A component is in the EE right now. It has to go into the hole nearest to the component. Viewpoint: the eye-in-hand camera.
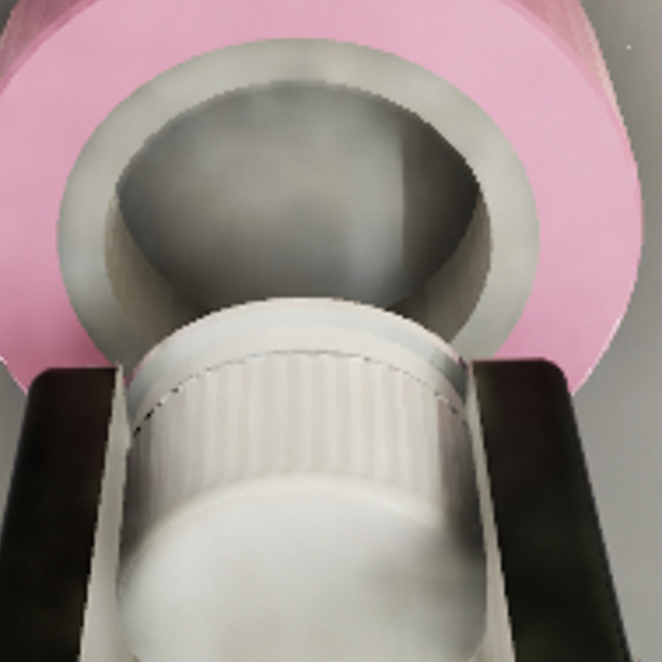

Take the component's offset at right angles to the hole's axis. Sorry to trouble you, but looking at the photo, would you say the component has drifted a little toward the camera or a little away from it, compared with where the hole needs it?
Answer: away
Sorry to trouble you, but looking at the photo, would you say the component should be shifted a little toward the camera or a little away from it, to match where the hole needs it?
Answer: toward
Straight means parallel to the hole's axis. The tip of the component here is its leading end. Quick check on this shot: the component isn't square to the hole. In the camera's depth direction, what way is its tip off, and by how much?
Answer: Toward the camera, 7.6°
